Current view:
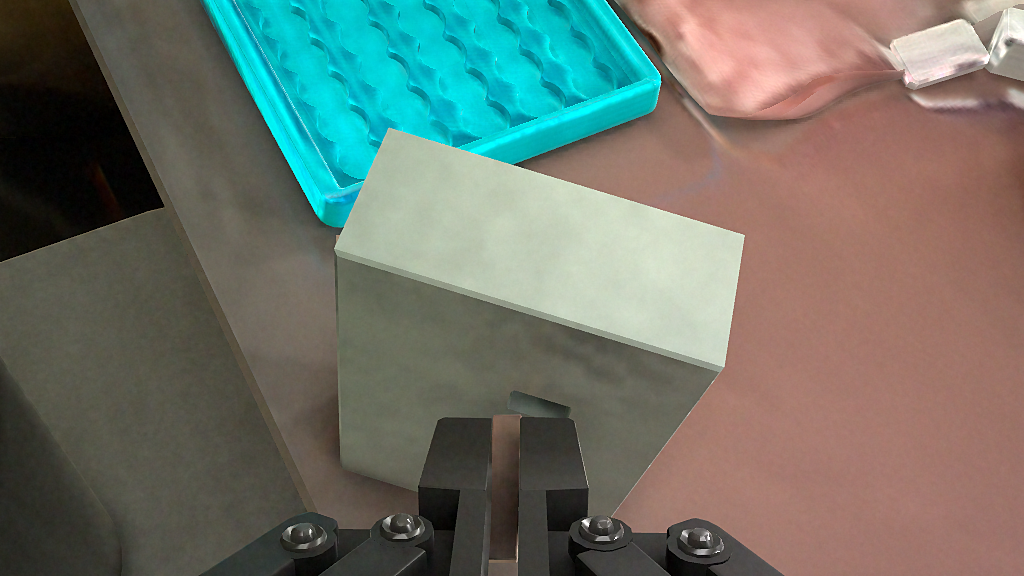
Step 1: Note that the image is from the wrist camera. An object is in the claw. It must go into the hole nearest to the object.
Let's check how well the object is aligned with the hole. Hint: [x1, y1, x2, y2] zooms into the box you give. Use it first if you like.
[360, 306, 630, 576]
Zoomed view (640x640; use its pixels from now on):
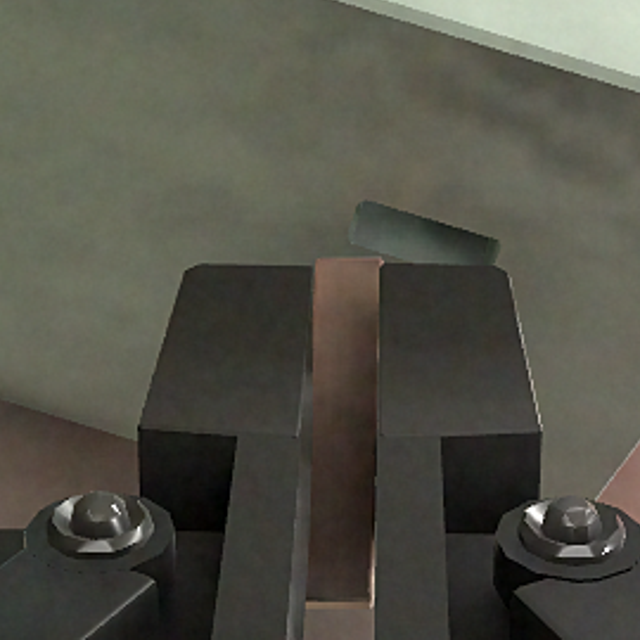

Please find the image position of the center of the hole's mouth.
(423, 241)

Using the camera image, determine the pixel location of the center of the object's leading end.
(350, 262)

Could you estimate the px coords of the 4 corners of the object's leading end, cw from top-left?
(315, 256), (383, 256), (384, 267), (317, 267)

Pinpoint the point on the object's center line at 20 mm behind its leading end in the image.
(336, 578)

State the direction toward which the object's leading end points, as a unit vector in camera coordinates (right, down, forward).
[0.04, -0.81, 0.58]

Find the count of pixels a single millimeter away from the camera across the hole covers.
7.1

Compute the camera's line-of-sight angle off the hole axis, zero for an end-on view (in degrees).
64 degrees

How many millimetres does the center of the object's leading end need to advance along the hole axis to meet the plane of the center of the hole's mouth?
2.5 mm

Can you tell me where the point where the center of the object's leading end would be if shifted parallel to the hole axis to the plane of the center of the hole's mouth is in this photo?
(360, 226)

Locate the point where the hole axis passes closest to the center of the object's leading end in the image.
(413, 277)

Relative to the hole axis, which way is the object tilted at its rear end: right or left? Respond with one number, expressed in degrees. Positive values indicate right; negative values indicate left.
12

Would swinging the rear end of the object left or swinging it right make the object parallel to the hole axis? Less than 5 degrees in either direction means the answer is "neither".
Left

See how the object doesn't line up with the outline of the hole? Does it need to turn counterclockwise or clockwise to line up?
clockwise

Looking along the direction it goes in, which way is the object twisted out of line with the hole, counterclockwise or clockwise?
It's twisted 13° counterclockwise out of line.

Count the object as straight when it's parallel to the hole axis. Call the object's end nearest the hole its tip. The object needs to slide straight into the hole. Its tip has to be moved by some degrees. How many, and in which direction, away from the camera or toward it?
3 degrees, toward the camera.

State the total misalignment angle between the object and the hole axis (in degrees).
13 degrees
